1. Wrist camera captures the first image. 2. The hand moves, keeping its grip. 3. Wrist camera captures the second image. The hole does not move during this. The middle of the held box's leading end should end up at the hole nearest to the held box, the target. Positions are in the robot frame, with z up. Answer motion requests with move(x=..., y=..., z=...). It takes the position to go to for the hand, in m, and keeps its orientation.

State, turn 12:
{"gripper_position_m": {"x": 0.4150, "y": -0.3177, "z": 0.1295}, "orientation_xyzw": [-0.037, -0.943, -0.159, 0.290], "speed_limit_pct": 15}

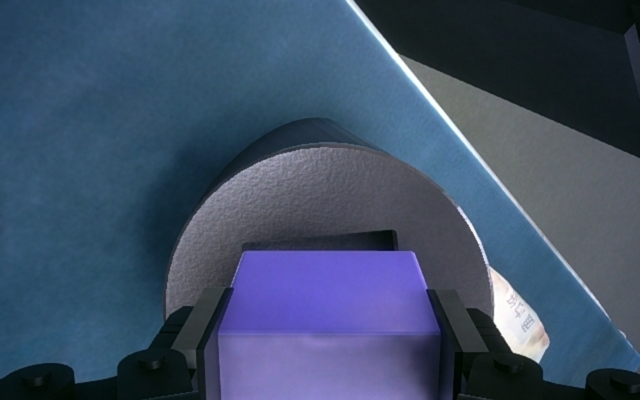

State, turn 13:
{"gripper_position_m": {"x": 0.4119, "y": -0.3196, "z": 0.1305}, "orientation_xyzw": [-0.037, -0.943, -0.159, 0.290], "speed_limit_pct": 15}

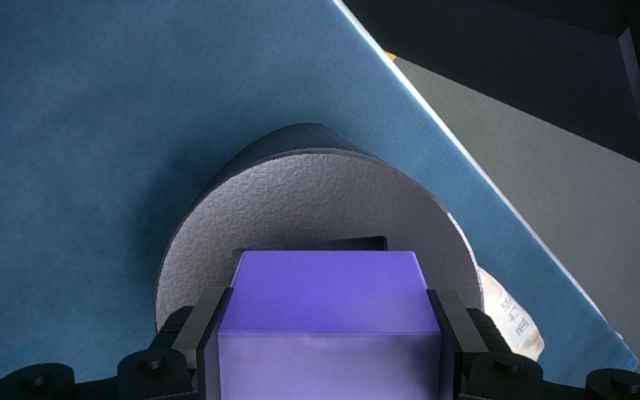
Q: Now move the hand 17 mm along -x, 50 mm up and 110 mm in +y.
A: move(x=0.3949, y=-0.2096, z=0.1805)
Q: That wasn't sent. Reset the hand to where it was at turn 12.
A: move(x=0.4150, y=-0.3177, z=0.1295)
